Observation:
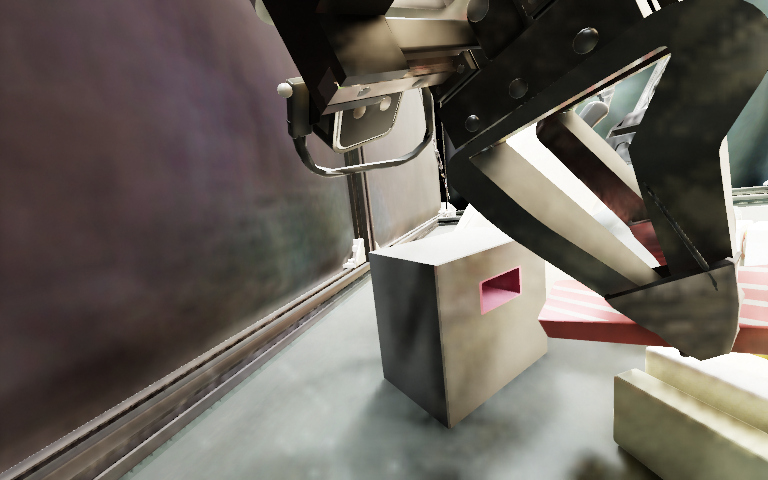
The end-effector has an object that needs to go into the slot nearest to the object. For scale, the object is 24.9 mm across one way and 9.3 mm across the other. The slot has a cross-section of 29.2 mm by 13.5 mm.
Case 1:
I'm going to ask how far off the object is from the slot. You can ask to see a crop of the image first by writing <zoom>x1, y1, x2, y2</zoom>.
<zoom>298, 10, 768, 480</zoom>
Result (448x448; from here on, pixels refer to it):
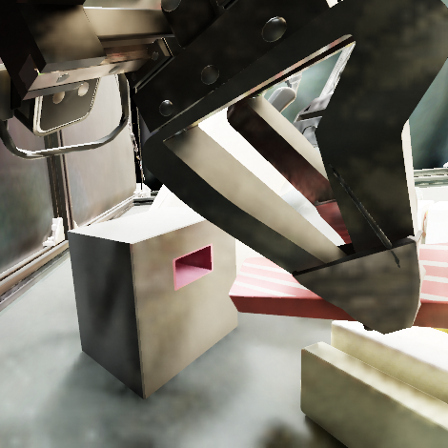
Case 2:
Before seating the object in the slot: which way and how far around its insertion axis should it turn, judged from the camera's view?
clockwise 22.7°
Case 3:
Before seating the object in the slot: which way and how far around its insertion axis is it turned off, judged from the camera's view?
counterclockwise 22.7°
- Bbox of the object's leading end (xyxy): [226, 257, 254, 312]
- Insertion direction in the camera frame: [-0.57, -0.07, 0.82]
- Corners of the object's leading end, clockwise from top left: [245, 257], [254, 273], [236, 312], [226, 295]
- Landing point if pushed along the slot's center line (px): [196, 272]
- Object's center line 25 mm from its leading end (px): [312, 283]
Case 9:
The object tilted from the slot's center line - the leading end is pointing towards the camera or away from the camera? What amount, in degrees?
Away, 4.0 degrees
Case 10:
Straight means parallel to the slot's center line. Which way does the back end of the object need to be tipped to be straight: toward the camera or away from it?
The back end needs to be tipped away from the camera.
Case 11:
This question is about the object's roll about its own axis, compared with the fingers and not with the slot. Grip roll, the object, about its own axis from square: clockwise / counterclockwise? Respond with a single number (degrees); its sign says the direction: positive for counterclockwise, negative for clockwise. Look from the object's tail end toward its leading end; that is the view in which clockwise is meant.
7.6
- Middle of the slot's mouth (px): [194, 265]
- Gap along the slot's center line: 20.9 mm
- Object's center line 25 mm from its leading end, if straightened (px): [314, 301]
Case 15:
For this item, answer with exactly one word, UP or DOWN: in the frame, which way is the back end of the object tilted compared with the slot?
UP
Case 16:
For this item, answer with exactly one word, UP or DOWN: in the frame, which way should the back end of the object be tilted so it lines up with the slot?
DOWN
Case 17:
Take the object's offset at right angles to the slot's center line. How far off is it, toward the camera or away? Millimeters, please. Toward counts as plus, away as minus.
-3.0 mm
